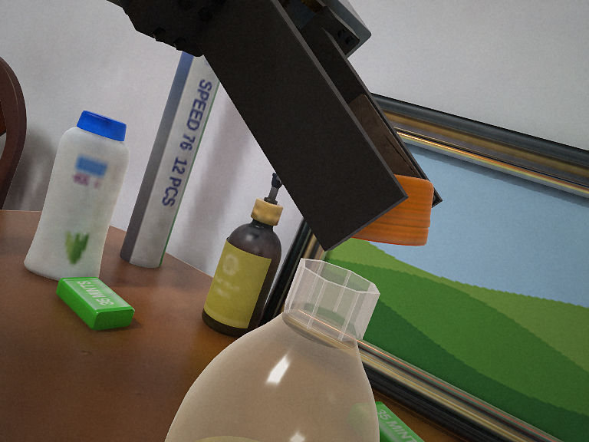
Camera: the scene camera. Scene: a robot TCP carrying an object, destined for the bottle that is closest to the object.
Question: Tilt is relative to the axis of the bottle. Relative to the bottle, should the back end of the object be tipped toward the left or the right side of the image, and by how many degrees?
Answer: Toward the right side, 12 degrees
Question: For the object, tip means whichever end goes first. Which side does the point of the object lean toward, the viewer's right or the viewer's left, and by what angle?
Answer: The viewer's right, 12°
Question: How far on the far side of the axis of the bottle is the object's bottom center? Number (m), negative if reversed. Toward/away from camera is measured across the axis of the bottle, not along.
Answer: 0.004
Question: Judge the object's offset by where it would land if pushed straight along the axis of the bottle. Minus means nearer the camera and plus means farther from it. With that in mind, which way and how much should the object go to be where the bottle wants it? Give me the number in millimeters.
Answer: -4 mm
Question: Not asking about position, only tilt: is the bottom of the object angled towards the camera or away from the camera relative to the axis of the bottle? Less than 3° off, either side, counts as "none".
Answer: none
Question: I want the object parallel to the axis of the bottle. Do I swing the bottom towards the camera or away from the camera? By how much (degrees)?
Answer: away, 1°
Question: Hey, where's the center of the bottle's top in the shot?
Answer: (339, 275)
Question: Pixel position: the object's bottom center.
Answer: (372, 235)
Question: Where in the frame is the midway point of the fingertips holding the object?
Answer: (388, 220)
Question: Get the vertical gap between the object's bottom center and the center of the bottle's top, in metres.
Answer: 0.014 m
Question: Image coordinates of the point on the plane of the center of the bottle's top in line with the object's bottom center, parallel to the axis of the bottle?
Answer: (356, 278)
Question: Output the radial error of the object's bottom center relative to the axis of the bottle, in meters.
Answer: 0.007 m
